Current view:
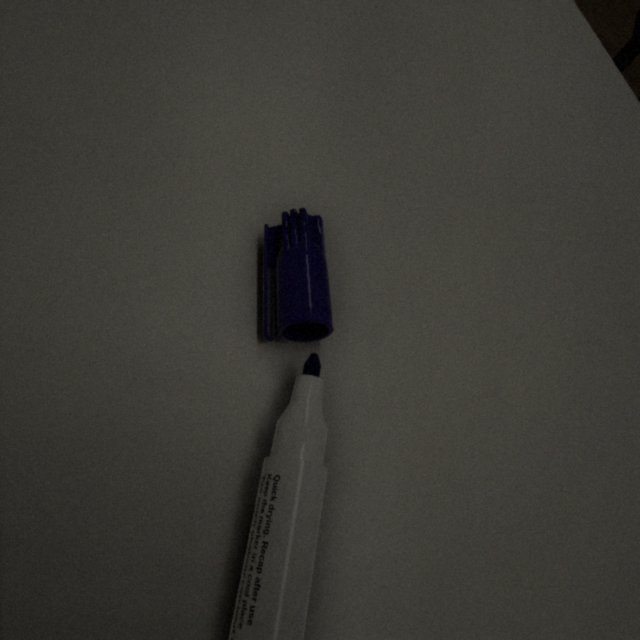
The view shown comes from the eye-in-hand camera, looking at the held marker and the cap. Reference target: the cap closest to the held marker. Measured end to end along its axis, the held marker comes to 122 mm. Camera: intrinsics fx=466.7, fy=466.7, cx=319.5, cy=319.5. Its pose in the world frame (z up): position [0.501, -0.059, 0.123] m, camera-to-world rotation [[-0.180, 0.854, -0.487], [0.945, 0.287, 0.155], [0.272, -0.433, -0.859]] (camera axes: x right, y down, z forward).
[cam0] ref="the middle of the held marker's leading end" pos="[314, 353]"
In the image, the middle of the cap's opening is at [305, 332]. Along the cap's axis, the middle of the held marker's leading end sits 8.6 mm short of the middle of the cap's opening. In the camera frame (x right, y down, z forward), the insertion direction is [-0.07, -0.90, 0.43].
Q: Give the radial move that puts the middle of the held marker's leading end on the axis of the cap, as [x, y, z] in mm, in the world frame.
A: [0.1, -0.4, -5.8]
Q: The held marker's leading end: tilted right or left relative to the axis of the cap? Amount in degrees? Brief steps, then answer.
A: Leading end at [314, 353]
50 mm back along its center line: [278, 566]
If it were straight, that would be at [329, 568]
The difference has a component of 50.3 px left
At about 4.66 px/mm, that's 50.3 / 4.66 = 10.8 mm
Its tail end leans asin(10.8 / 50) = 12° that way, so its leading end points right
Final answer: 12 deg right
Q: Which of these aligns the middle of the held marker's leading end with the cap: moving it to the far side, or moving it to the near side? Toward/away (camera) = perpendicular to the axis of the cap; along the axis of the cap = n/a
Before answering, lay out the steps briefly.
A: Leading end at [314, 353], cap at [305, 332]
Gap along the axis ≈ 8.6 mm
Pushed straight in, it lands at [312, 323]
Its miss has a component of 8.2 px to the near side
Scale that way ≈ 1.51 px/mm
Offset = 8.2 / 1.51 = 5.4 mm
Final answer: far side
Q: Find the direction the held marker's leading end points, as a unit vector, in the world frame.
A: [-1.00, -0.04, 0.04]
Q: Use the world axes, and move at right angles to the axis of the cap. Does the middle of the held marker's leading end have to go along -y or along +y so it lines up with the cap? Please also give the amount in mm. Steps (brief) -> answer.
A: Move right ≈ -2.0 mm, along [-0.24, 0.93, 0.28]
Move to the far side ≈ 5.4 mm, along [-0.07, 0.27, -0.96]
y: -2.0 × 0.93 + 5.4 × 0.27 = -0.4 mm
Final answer: 0.4 mm -y
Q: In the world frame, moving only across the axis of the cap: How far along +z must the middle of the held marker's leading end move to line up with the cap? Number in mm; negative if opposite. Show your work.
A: Move right ≈ -2.0 mm, along [-0.24, 0.93, 0.28]
Move to the far side ≈ 5.4 mm, along [-0.07, 0.27, -0.96]
z: -2.0 × 0.28 + 5.4 × -0.96 = -5.7 mm
Final answer: -5.7
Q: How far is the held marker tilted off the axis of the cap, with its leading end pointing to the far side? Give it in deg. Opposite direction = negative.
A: 1
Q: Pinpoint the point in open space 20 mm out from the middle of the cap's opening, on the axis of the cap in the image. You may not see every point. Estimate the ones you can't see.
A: [310, 401]
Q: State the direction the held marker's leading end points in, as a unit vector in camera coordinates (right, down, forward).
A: [0.15, -0.88, 0.45]
